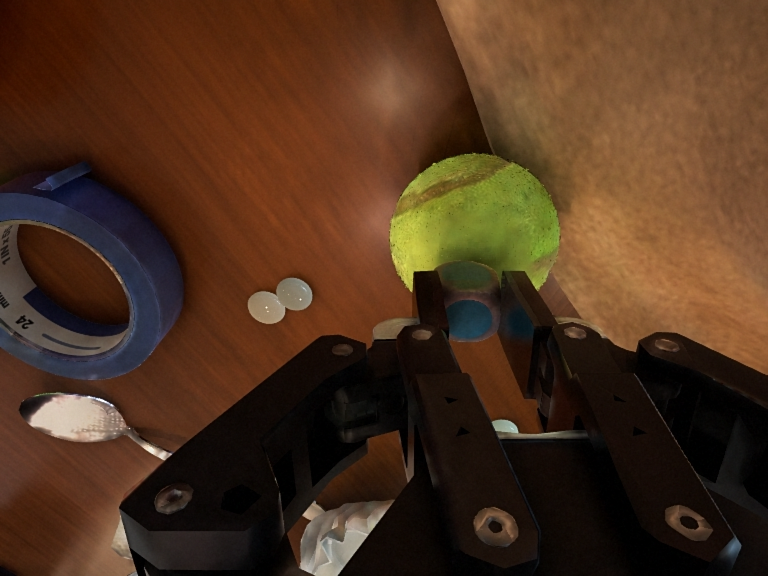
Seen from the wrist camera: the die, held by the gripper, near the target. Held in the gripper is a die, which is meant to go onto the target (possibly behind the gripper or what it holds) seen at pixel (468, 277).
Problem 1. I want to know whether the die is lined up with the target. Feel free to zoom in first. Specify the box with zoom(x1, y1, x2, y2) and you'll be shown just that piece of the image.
zoom(410, 220, 520, 330)
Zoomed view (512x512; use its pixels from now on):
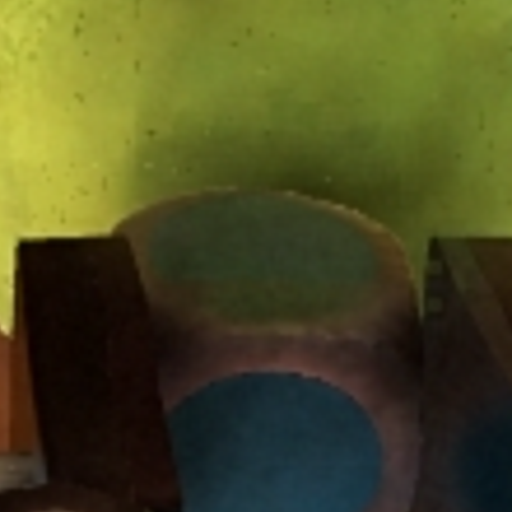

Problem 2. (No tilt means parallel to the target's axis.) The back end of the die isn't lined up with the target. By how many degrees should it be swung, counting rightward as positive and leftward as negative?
-10.8°

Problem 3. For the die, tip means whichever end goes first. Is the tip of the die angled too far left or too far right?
Too far left

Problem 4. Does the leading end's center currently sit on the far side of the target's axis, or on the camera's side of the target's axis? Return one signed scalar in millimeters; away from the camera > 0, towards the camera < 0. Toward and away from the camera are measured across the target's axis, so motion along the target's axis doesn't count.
-1.2

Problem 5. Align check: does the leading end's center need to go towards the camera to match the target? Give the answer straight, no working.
No

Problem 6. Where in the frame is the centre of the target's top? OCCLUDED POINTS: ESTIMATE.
(271, 267)

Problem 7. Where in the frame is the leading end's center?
(239, 297)

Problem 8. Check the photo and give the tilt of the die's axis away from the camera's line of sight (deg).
30.6°

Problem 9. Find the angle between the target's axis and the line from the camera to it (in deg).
30.8°

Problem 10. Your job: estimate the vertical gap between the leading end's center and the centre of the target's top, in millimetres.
6.5 mm

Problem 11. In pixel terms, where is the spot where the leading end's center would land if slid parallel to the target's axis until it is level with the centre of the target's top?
(245, 251)
